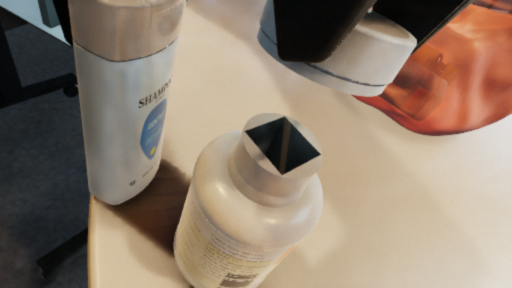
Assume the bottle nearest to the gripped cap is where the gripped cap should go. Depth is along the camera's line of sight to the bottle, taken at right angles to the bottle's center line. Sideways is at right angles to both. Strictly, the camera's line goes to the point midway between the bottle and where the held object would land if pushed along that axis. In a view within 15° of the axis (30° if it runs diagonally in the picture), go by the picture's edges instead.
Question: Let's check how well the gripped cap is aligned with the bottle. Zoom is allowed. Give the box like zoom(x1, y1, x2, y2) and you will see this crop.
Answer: zoom(160, 0, 400, 240)
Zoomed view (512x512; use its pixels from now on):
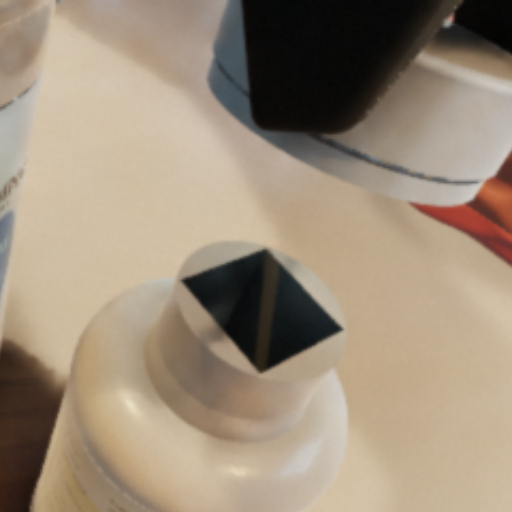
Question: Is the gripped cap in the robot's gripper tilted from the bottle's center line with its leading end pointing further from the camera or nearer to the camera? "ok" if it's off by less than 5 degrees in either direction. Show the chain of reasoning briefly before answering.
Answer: If it were straight, the gripped cap would be seen about 65° from end-on
It's seen about 74° from end-on
Its top leans 74 - 65 = 9° further from the camera, so its leading end points nearer to the camera
=> nearer
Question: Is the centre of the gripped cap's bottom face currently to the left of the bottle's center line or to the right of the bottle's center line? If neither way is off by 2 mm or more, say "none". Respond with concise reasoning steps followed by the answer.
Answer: Leading end at [343, 125], bottle at [263, 305]
Gap along the axis ≈ 34.8 mm
Pushed straight on, it lands at [248, 297]
Its miss has a component of 16.6 px to the left
Scale that way ≈ 5.92 px/mm
Offset = 16.6 / 5.92 = 2.8 mm
=> left
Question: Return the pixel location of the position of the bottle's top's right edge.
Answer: [345, 351]
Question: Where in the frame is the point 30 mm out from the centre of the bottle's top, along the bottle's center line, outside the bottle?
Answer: [345, 164]
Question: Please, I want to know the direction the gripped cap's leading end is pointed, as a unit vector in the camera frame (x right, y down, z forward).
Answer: [-0.33, 0.76, 0.57]
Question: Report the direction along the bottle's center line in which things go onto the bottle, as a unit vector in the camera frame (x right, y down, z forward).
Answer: [-0.31, 0.64, 0.70]
